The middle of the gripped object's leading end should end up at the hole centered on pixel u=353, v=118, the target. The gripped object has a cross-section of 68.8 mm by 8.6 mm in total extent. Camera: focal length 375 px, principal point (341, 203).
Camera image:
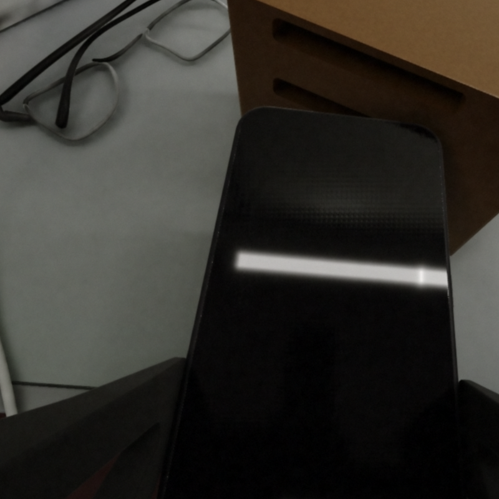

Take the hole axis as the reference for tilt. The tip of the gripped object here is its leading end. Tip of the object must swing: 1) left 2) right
2
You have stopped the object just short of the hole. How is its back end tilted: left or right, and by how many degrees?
Right, 20°
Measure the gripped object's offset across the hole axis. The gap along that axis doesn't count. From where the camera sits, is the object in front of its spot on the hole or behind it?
in front
